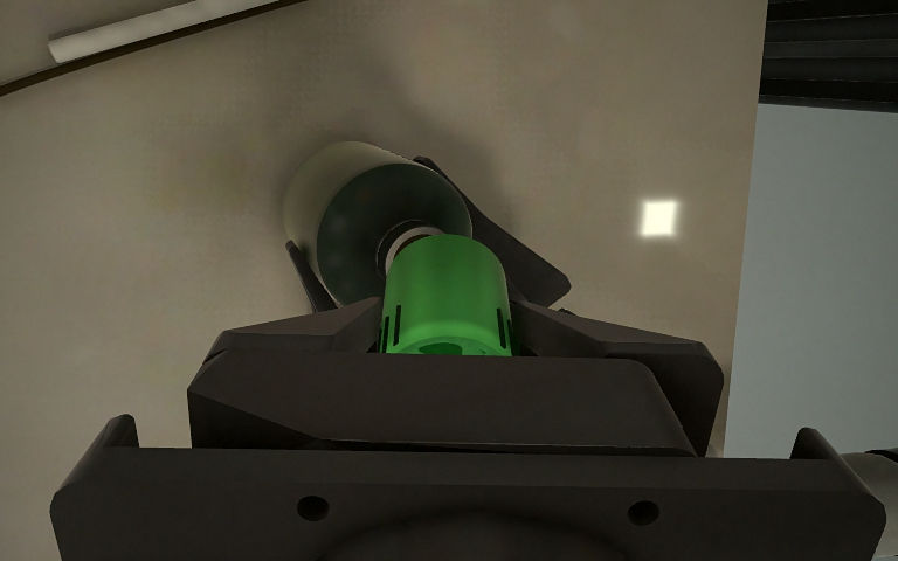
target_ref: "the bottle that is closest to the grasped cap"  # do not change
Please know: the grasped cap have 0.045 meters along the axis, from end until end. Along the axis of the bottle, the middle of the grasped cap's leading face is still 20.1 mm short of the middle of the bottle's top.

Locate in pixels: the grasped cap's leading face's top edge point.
(446,233)
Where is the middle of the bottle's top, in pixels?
(422,264)
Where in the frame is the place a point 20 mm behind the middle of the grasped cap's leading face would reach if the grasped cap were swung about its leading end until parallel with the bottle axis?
(472,305)
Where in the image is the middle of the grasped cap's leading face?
(445,284)
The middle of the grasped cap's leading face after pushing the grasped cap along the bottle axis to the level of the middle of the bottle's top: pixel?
(423,267)
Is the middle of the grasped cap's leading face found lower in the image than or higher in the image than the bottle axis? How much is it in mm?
Lower, 1 mm
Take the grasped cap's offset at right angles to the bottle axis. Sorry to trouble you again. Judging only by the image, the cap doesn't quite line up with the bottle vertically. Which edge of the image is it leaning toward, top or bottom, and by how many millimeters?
Bottom, 1 mm
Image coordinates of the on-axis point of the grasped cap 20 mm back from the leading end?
(446,325)
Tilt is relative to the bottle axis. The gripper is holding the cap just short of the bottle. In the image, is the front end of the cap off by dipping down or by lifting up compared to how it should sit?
up
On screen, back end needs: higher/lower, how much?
Higher, 17.0°
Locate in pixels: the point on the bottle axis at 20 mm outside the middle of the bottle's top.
(445,282)
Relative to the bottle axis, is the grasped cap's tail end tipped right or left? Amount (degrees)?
Left, 20.6°
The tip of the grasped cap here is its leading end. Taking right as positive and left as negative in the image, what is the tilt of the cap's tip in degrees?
20.6°
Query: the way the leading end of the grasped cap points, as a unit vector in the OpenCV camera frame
[-0.01, -0.57, 0.82]
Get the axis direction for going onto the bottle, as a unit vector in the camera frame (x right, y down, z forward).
[-0.38, -0.29, 0.88]
